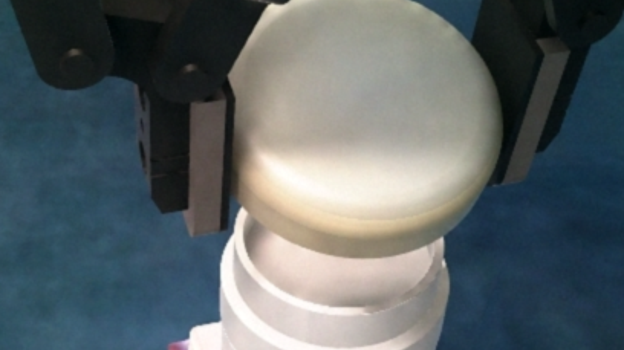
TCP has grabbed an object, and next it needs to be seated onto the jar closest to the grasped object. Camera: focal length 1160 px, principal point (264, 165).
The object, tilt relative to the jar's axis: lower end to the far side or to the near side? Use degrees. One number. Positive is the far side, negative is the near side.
+17
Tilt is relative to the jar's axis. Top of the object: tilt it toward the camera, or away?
Away
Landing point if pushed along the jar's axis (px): (337, 234)
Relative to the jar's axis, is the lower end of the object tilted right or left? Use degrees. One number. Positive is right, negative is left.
-7
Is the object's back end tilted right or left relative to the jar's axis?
Right
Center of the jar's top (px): (339, 235)
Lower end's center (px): (349, 132)
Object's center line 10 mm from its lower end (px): (358, 103)
